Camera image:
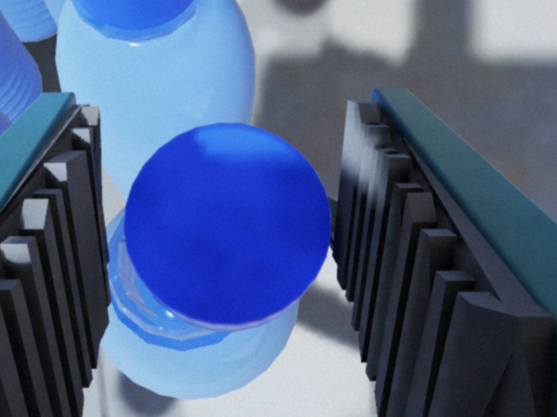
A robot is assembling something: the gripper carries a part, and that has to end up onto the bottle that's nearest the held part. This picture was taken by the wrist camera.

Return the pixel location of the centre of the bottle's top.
(178, 258)
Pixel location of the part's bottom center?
(226, 236)
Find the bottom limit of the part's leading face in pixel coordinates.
(227, 332)
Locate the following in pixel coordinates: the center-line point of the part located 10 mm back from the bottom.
(227, 223)
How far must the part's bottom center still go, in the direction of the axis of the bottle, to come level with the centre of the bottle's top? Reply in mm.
Hard to tell from nearly end-on: probably 1 to 13 mm. A look from the side would help.
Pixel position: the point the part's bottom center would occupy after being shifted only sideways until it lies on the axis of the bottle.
(174, 249)
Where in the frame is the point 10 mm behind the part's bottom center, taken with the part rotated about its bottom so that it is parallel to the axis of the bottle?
(227, 224)
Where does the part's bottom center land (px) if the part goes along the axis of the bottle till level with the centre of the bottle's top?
(226, 246)
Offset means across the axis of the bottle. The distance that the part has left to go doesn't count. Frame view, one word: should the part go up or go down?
down
